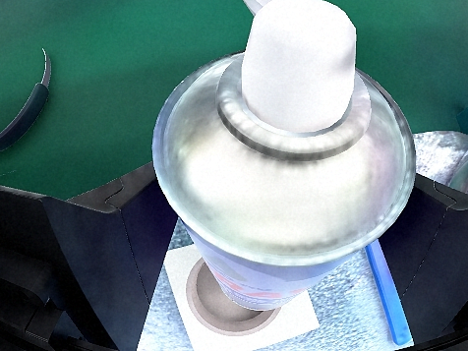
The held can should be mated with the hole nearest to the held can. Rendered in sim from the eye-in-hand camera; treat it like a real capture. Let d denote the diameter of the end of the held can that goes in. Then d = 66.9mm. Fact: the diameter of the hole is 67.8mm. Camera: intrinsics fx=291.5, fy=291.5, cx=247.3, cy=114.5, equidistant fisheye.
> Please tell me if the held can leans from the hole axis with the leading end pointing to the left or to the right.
Right

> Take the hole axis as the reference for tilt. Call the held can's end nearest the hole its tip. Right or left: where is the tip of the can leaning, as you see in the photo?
right
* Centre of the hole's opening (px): [235, 292]
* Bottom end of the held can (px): [261, 266]

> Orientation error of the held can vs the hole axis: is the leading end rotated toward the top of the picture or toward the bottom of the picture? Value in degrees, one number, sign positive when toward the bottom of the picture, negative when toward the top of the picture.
18

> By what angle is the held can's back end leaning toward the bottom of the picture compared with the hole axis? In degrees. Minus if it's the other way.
-18
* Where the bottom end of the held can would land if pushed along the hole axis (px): [260, 264]

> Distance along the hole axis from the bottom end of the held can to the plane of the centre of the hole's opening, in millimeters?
Unclear from nearly end-on: roughly 0 to 23 mm. A look from the side would settle it.
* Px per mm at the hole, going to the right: 1.3

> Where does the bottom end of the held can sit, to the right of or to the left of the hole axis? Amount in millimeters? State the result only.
Right, 19 mm

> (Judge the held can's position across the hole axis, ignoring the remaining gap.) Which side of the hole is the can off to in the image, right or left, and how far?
Right, 19 mm
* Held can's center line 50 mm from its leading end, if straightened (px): [269, 275]
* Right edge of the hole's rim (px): [279, 291]
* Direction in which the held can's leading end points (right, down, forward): [0.00, 0.66, 0.75]

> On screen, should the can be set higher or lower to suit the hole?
lower

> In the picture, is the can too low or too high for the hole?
It's too high in the picture.
